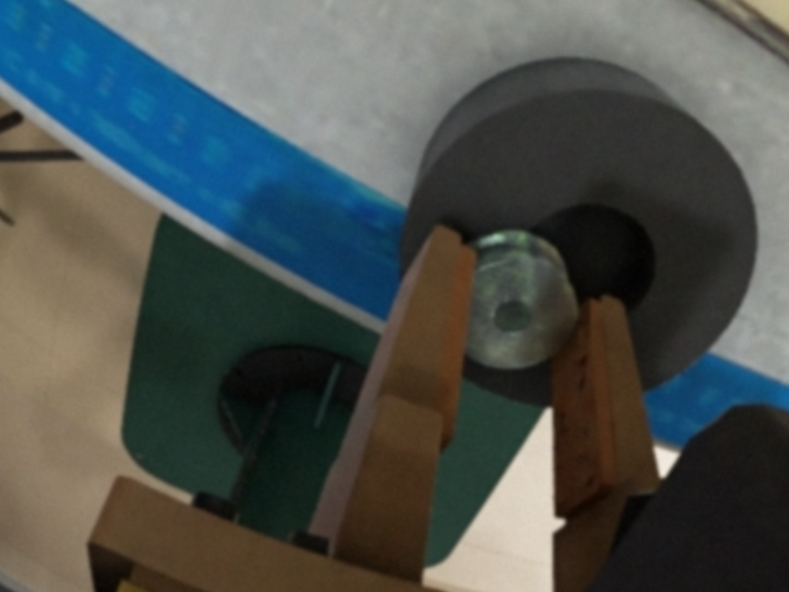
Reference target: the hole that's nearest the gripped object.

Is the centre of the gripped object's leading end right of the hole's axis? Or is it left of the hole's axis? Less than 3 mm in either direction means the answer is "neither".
Left
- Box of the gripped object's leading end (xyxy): [446, 229, 566, 333]
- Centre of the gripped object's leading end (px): x=506, y=283
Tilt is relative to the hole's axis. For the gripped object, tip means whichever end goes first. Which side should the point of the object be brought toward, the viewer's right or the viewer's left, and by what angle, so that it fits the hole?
The viewer's right, 3°
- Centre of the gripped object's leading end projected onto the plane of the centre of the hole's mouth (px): x=506, y=279
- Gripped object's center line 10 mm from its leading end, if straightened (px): x=508, y=314
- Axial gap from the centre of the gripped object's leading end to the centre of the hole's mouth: 1.5 mm
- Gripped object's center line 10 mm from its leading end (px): x=512, y=314
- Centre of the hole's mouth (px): x=585, y=270
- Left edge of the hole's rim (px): x=512, y=283
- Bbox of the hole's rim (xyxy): [512, 204, 656, 330]
